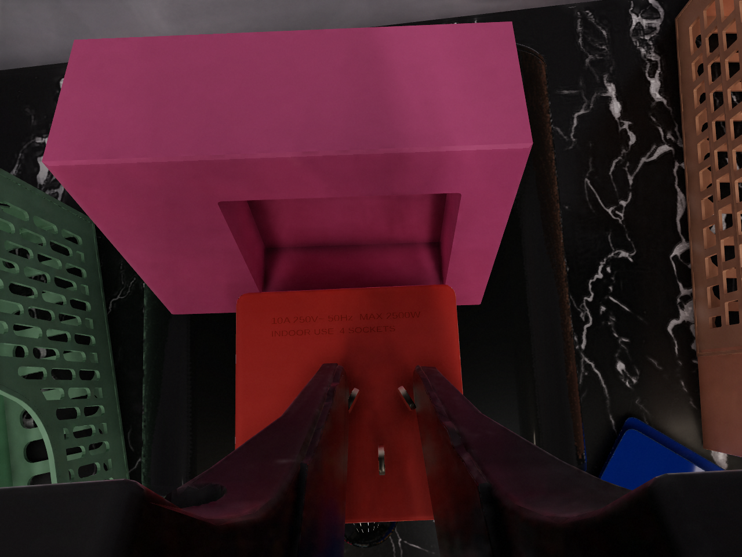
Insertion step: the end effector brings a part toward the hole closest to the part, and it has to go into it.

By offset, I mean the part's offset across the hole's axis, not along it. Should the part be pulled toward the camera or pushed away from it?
pulled
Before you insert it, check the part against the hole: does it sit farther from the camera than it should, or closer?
Farther
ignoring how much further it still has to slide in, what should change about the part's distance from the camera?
make it closer
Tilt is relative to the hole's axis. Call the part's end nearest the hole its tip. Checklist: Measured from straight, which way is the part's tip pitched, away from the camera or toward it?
The tip is pitched 13° toward the camera.
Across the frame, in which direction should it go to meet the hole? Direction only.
left
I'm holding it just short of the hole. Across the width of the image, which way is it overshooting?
To the right.
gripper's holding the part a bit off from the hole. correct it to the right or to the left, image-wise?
to the left
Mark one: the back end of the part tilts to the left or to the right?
right
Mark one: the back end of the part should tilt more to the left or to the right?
left
